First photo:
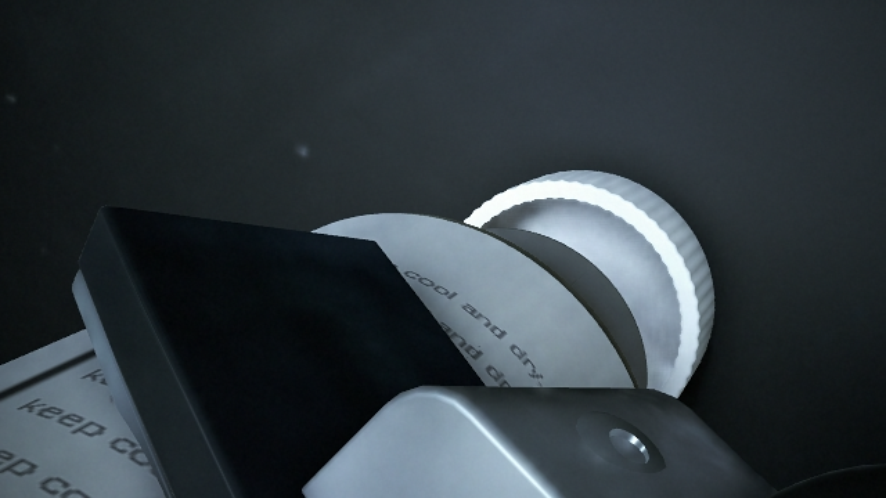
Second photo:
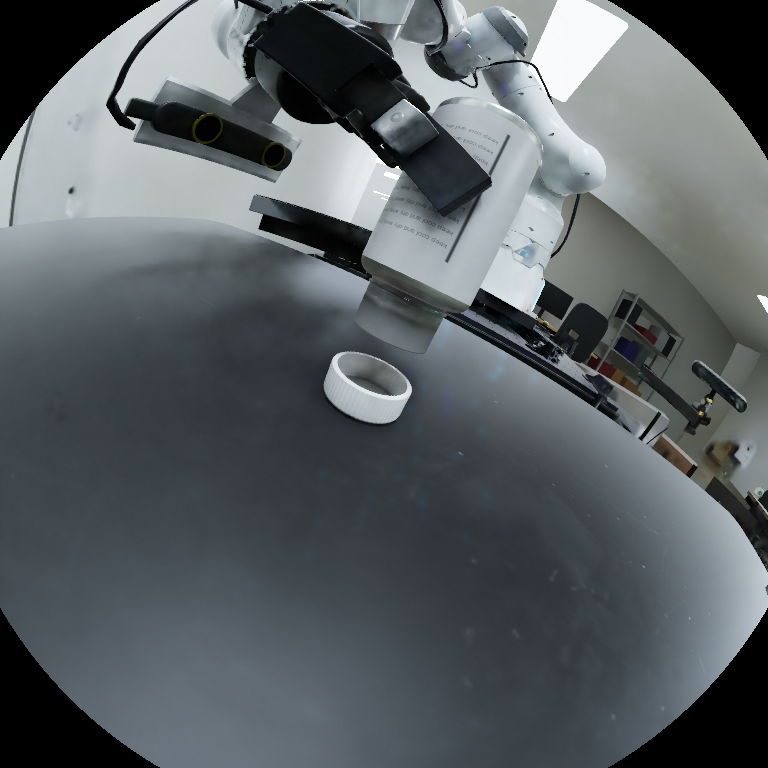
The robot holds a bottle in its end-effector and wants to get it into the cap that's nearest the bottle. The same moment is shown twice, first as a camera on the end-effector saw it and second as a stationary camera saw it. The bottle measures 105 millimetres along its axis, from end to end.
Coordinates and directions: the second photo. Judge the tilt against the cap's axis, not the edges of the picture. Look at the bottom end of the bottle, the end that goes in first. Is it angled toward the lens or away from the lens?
toward
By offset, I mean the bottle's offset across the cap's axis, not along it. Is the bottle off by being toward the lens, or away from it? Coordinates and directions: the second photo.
Away from the lens, 0.7 mm.
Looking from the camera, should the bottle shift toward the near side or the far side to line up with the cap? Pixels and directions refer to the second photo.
Near side
